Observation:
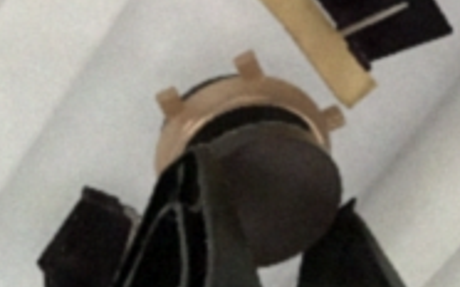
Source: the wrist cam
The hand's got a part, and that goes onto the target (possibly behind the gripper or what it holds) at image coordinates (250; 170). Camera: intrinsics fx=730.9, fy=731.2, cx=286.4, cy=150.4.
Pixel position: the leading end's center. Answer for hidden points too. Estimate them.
x=257, y=188

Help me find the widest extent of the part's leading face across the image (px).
156 px

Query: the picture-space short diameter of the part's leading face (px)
120 px

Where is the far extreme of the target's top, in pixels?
x=277, y=228

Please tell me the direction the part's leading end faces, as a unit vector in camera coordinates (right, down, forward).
[-0.30, -0.54, 0.79]

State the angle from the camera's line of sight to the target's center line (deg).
37.5°

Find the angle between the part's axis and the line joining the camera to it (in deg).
39.7°

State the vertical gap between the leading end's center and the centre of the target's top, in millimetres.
10 mm

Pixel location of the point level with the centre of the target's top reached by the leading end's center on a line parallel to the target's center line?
x=245, y=163

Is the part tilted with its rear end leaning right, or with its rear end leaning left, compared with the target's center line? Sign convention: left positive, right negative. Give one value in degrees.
0.3

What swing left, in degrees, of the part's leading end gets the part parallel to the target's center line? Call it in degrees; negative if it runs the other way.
0.3

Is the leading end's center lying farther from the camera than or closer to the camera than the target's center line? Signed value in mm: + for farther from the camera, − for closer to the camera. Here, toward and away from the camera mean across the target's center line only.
-2

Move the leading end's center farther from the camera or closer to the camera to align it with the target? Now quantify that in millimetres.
farther, 2 mm
